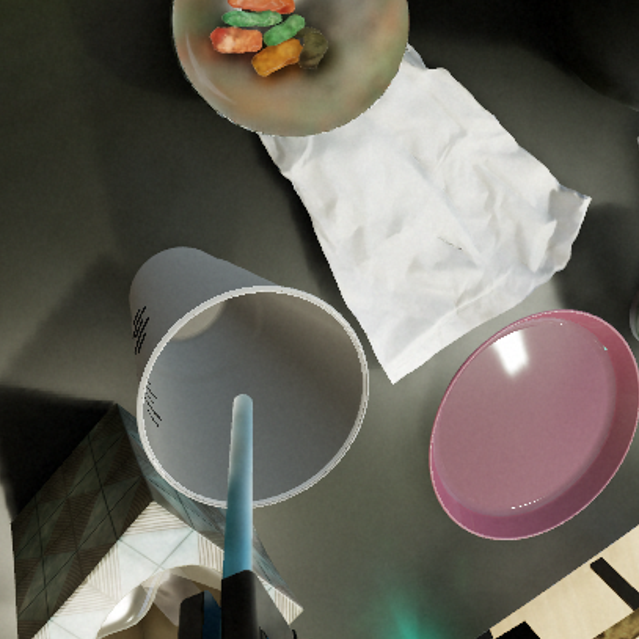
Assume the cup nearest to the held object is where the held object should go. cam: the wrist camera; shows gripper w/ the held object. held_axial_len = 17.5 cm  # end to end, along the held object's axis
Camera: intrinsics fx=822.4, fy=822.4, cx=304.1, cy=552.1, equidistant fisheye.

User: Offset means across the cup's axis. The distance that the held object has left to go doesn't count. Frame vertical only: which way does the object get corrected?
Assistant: Toward the bottom
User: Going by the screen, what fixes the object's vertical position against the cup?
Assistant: Bring it lower
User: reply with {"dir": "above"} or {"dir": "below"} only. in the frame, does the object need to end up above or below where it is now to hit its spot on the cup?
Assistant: {"dir": "below"}
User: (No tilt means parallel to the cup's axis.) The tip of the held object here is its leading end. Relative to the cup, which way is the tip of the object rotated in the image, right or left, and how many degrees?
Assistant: Right, 16 degrees
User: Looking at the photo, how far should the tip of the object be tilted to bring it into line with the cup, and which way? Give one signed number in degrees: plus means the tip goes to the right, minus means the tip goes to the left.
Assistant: -16°
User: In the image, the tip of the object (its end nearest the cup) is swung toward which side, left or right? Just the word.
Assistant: right
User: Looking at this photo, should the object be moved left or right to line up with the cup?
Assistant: It should be moved right.
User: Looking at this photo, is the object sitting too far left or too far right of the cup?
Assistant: It's sitting too far left.
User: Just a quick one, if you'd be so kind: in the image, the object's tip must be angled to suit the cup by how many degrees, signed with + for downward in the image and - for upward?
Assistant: -4°
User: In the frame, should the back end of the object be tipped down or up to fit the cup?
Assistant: down
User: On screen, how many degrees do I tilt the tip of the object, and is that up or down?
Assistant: 4°, up
